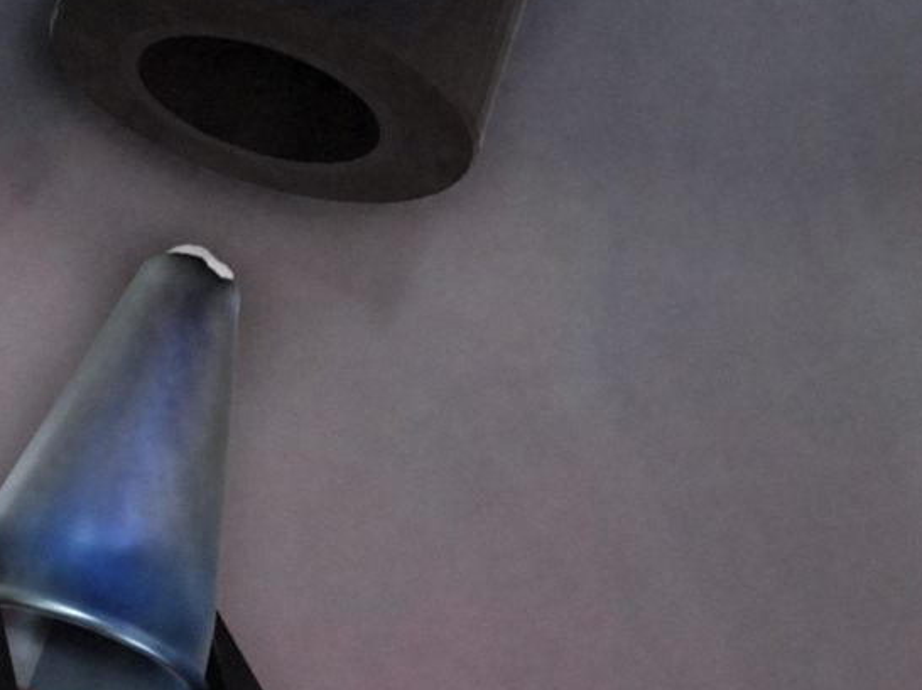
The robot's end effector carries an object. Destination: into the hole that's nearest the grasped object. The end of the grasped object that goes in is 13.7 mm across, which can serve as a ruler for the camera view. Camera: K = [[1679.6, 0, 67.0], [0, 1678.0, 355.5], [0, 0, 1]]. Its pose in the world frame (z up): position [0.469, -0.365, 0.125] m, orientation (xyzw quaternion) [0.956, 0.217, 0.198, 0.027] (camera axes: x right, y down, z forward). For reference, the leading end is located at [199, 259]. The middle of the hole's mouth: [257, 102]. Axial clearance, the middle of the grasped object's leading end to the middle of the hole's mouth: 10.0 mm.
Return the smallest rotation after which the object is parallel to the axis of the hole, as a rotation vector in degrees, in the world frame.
[12, 1, 5]

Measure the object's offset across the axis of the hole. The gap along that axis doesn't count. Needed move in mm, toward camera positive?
5.8 mm

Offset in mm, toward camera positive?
-5.8 mm

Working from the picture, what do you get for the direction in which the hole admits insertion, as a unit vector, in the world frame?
[0.00, 0.98, -0.22]

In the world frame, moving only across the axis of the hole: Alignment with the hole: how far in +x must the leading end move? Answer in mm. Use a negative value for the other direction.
-2.5

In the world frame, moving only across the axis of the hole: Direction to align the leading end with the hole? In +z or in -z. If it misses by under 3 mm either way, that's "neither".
+z

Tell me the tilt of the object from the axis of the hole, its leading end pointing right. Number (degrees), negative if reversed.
-1

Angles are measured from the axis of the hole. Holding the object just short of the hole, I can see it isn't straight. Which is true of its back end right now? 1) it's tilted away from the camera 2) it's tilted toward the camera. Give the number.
2

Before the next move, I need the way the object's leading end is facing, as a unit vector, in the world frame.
[0.09, 0.91, -0.41]
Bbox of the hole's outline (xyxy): [137, 35, 380, 163]
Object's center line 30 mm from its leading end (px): [67, 653]
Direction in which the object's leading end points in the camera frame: [0.31, -0.84, 0.44]
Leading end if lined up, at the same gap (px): [210, 234]
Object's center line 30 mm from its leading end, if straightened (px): [55, 668]
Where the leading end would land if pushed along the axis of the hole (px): [244, 133]
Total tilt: 13°
